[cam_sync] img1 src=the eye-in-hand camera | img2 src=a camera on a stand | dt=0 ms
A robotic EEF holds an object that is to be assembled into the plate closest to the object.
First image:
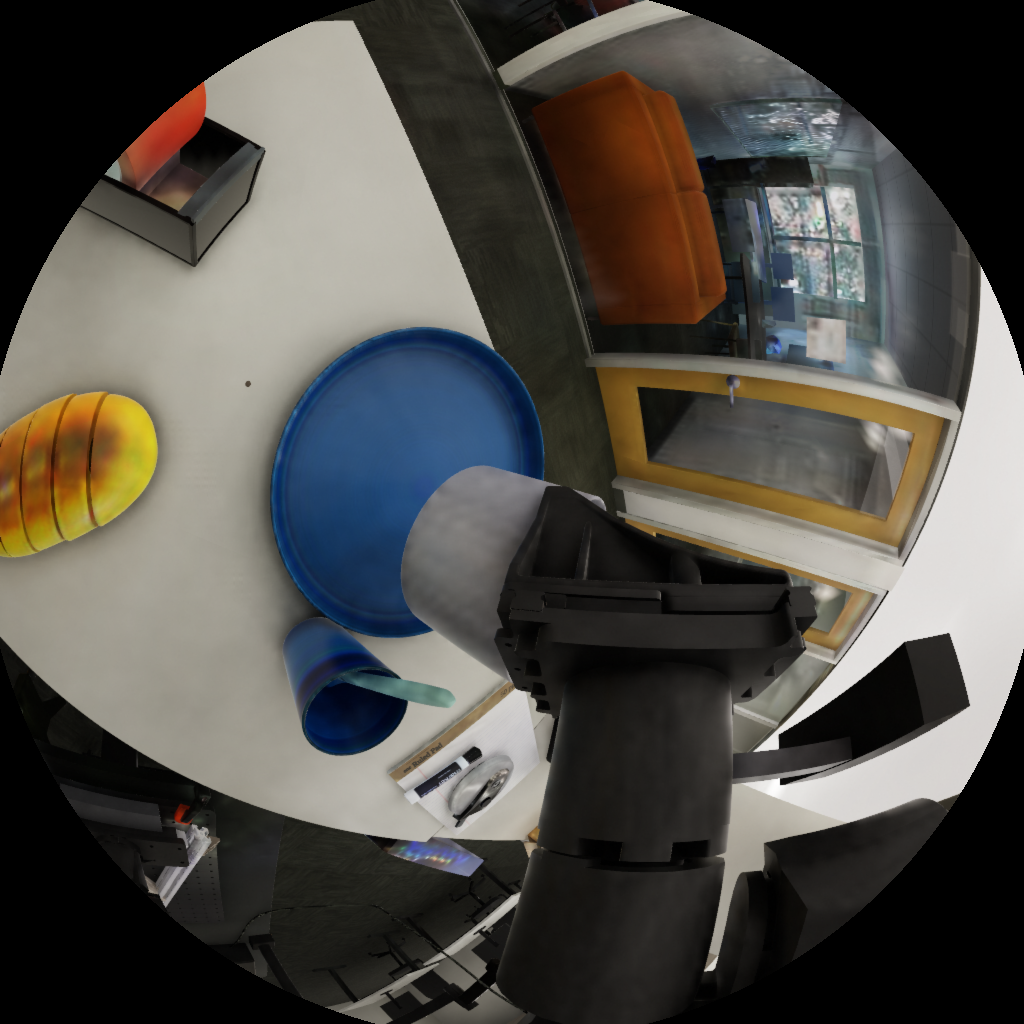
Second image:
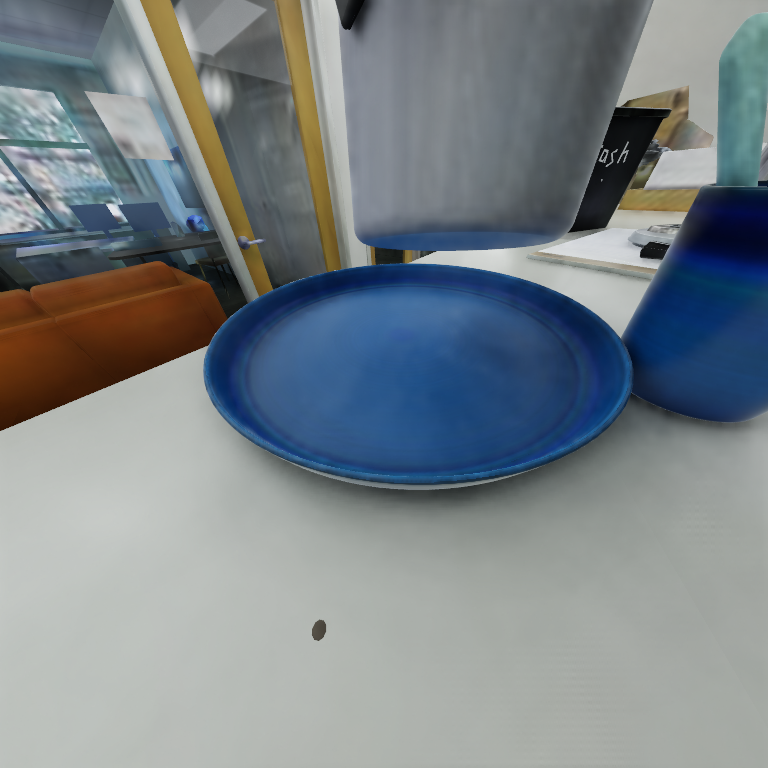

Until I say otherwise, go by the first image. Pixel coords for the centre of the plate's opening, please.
(436, 492)

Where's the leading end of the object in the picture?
(459, 544)

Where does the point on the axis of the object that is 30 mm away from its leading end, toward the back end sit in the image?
(494, 561)

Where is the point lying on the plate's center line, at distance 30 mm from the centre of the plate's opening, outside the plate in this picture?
(459, 500)

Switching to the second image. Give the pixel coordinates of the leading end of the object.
(450, 244)

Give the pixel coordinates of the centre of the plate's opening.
(402, 311)

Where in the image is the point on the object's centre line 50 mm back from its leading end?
(465, 127)

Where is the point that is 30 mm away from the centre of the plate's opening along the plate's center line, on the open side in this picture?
(403, 264)

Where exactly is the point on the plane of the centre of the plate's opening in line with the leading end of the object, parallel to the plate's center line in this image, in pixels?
(442, 307)

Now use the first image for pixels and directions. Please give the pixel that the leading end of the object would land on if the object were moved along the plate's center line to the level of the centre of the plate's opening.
(429, 529)

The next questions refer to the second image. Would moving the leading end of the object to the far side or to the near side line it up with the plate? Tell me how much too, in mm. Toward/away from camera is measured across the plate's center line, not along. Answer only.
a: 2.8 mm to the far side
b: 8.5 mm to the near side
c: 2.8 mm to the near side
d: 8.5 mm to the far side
b

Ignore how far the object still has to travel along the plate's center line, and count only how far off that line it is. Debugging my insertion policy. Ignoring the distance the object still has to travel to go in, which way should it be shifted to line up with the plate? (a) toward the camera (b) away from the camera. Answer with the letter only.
a

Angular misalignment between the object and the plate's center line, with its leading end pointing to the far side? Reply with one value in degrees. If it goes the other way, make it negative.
-15
